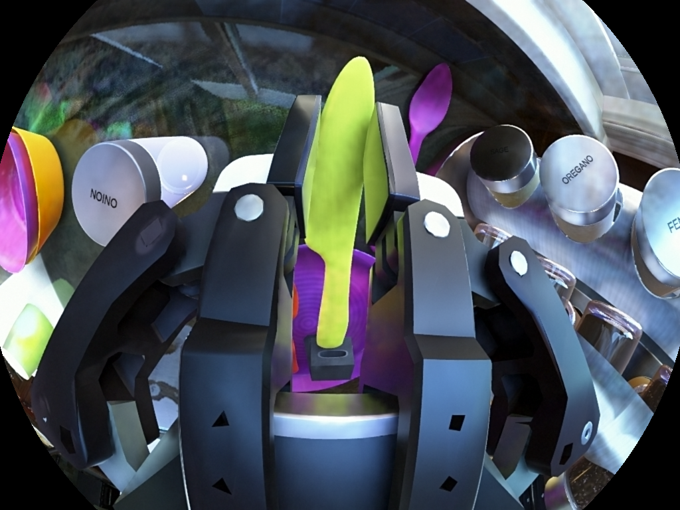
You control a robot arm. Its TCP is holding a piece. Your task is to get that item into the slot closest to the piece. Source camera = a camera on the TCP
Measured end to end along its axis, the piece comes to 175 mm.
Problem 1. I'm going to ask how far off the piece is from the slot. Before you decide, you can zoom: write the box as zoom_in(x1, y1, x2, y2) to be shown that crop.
zoom_in(270, 280, 380, 390)
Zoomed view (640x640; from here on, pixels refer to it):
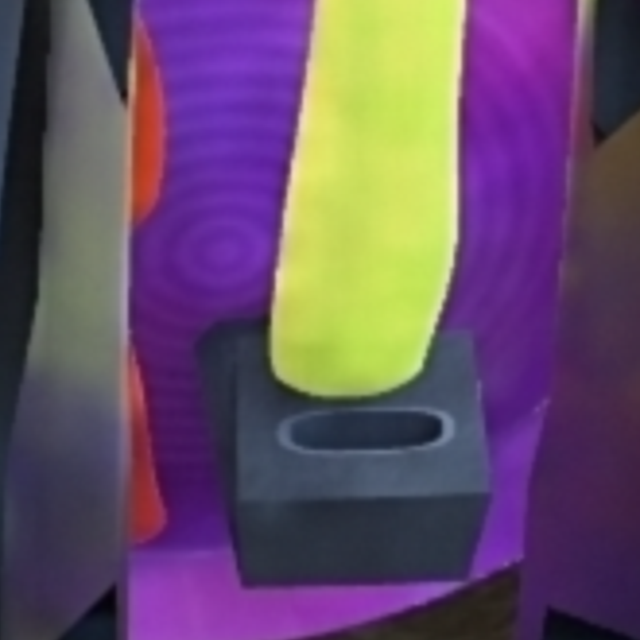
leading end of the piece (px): (347, 389)
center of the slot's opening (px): (366, 430)
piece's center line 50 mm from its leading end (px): (368, 183)
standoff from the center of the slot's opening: 10.2 mm
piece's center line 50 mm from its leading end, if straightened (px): (367, 147)
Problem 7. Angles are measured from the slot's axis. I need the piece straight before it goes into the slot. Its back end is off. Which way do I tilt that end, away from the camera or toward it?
Away from the camera.
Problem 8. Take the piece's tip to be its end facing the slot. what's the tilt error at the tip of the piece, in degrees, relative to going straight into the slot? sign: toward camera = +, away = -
-5°
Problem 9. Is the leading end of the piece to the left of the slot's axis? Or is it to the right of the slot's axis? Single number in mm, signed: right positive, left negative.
-3.1
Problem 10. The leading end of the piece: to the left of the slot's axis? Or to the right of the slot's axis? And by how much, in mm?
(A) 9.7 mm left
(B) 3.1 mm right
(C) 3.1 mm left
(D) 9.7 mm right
C
